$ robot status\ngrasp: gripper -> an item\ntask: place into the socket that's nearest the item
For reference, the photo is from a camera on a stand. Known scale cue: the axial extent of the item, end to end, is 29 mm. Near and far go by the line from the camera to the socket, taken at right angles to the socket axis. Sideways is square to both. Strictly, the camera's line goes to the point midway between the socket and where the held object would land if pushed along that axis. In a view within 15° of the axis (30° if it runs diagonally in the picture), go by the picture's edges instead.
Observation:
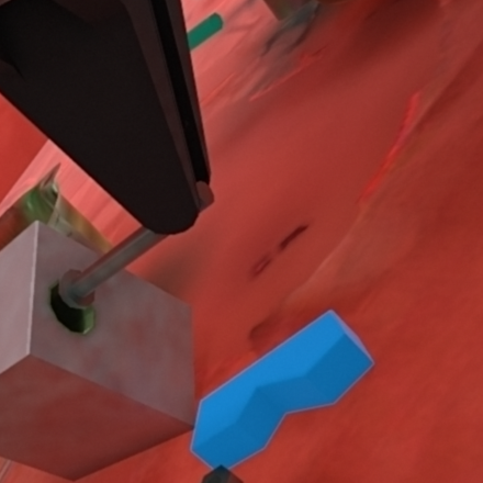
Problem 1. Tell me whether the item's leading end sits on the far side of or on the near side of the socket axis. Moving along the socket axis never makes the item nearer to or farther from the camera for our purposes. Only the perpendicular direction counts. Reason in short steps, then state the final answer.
Leading end at (69, 294), socket at (72, 307)
Gap along the axis ≈ 2.4 mm
Pushed straight in, it lands at (60, 301)
Its miss has a component of 6.4 px to the near side
Scale that way ≈ 4.17 px/mm
Offset = 6.4 / 4.17 = 1.5 mm
Final answer: Near side
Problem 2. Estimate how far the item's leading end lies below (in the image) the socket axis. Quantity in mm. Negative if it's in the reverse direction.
-1.9
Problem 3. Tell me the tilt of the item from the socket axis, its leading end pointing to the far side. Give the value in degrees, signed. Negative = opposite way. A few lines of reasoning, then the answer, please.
If it were straight, the item would be seen about 50° from end-on
It's seen about 48° from end-on
Its tail end leans 50 - 48 = 2° to the near side, so its leading end points to the far side
Final answer: 2
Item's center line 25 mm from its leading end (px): (184, 208)
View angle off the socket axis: 49 degrees
